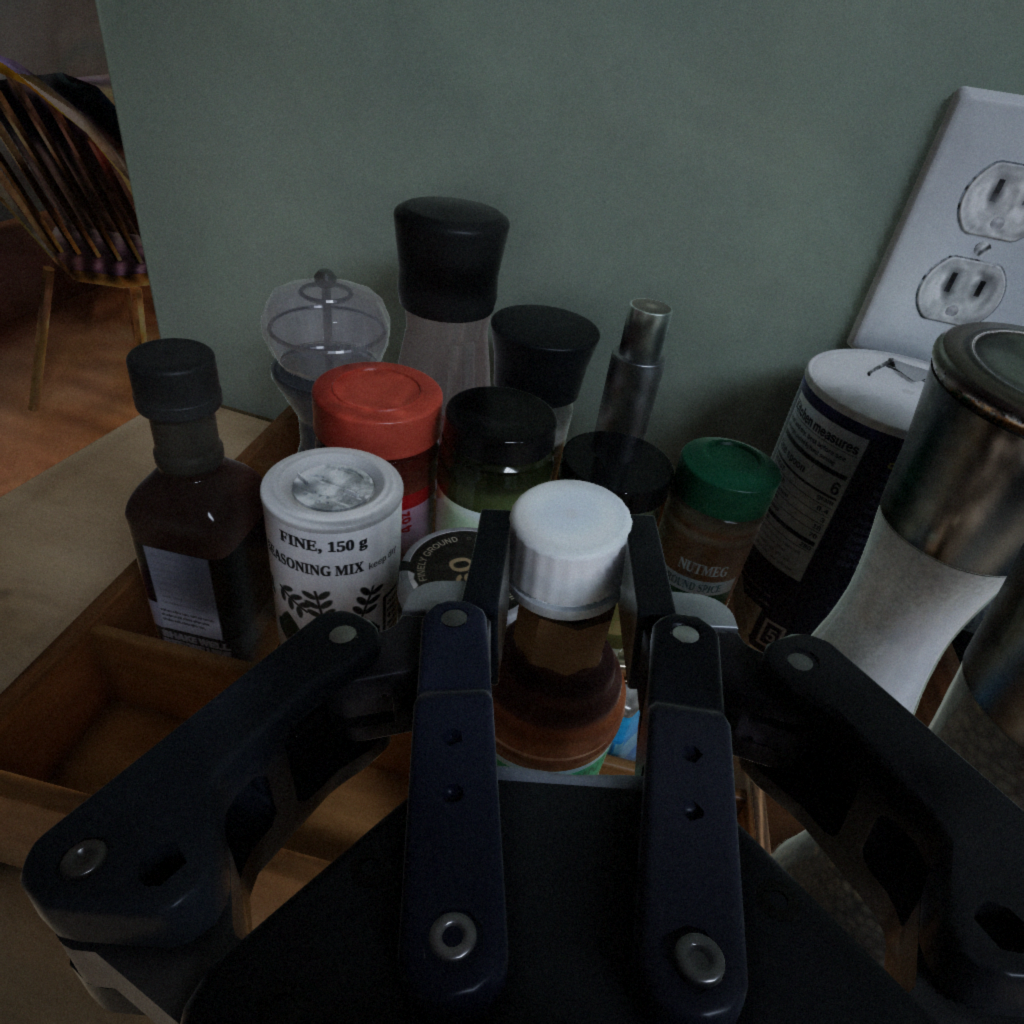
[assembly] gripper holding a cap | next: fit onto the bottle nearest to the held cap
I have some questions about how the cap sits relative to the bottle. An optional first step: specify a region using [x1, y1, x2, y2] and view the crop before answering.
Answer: [470, 480, 660, 670]
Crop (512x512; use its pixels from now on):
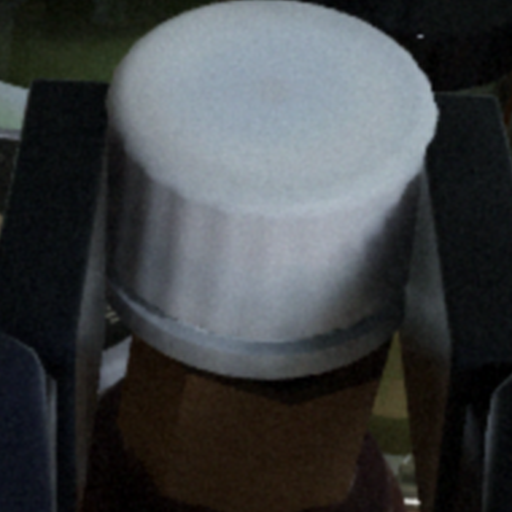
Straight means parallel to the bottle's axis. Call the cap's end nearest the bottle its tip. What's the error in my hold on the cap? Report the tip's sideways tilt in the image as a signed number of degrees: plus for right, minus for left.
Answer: 5°
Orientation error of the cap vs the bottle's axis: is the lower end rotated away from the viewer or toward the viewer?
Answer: Away
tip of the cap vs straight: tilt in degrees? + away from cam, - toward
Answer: +4°
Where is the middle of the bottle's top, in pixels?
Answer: [270, 304]
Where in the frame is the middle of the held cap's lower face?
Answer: [257, 254]
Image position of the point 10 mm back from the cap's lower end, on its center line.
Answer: [264, 173]
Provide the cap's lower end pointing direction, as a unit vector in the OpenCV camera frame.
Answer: [-0.01, 0.76, 0.65]
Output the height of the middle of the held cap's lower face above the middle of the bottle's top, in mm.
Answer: 5.8
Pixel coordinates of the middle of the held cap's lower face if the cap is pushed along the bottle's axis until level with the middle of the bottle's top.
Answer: [247, 300]
